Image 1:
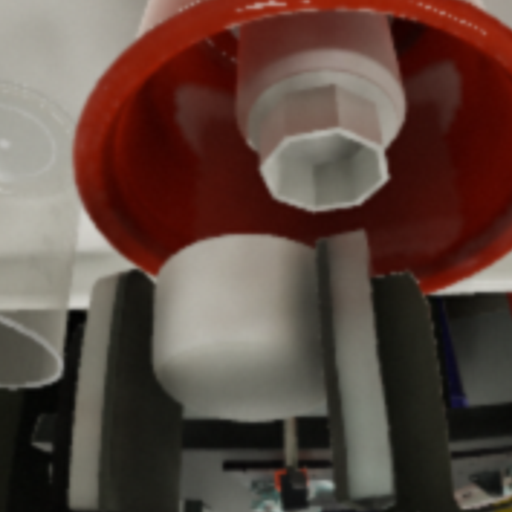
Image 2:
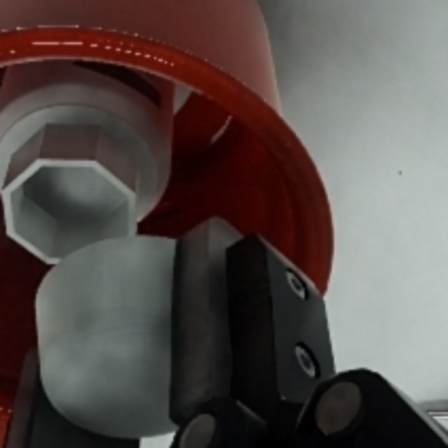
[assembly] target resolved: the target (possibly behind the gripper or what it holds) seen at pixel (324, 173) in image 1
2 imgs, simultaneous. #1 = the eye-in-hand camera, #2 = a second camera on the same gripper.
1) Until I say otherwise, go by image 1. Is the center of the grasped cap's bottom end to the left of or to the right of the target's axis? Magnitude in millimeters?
13.7 mm left
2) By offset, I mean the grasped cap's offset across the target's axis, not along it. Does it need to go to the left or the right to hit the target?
right
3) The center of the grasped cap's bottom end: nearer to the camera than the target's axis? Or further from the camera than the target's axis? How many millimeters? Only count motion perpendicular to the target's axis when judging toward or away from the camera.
3.7 mm nearer
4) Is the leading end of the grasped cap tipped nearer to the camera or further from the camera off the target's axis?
Further
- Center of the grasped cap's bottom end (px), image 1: (251, 298)
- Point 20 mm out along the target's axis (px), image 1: (330, 259)
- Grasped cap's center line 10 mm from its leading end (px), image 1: (249, 351)
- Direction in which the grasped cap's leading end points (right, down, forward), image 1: [0.01, -0.79, 0.61]
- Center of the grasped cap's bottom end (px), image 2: (137, 305)
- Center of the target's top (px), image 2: (71, 214)
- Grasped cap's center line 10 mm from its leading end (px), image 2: (139, 355)
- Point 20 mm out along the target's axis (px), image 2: (59, 284)
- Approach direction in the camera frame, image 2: [-0.02, -0.61, 0.79]
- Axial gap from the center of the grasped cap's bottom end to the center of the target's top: 29.3 mm
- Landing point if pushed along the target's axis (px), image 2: (143, 198)
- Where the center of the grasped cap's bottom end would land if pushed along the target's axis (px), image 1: (254, 163)
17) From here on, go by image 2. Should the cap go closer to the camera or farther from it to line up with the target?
Farther
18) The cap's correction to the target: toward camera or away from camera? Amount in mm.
Away from camera, 5.6 mm.
